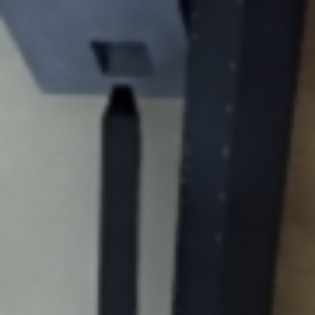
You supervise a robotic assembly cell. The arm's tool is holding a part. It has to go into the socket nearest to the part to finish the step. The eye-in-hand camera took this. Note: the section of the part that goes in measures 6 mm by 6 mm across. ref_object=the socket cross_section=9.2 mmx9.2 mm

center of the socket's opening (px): [123, 59]
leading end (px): [122, 89]
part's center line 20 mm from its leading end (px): [120, 215]
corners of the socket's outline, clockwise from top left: [88, 40], [145, 41], [157, 78], [103, 76]
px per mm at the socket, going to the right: 6.3
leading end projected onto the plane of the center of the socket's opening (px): [129, 50]
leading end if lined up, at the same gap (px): [117, 97]

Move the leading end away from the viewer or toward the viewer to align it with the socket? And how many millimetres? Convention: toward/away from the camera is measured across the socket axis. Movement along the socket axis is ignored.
3 mm away

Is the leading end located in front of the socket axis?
yes

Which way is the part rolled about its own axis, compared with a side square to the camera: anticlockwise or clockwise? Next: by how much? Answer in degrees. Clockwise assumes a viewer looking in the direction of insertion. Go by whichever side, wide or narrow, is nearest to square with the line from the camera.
Hard to tell from this view: probably between 17° clockwise and 20° anticlockwise. A closer look or another angle would help.

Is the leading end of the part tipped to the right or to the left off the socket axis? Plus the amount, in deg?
8° left

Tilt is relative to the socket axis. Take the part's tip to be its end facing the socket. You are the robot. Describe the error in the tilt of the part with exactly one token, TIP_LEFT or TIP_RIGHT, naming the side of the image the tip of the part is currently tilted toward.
TIP_LEFT

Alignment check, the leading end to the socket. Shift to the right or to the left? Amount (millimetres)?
1 mm left

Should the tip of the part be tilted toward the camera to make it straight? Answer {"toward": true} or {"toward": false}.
{"toward": true}

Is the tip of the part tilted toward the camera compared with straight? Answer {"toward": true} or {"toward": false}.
{"toward": false}

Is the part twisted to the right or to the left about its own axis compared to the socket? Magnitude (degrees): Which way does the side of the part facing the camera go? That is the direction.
Unclear from this view: probably between 12° left and 25° right. A closer look or another angle would help.
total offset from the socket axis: 3 mm
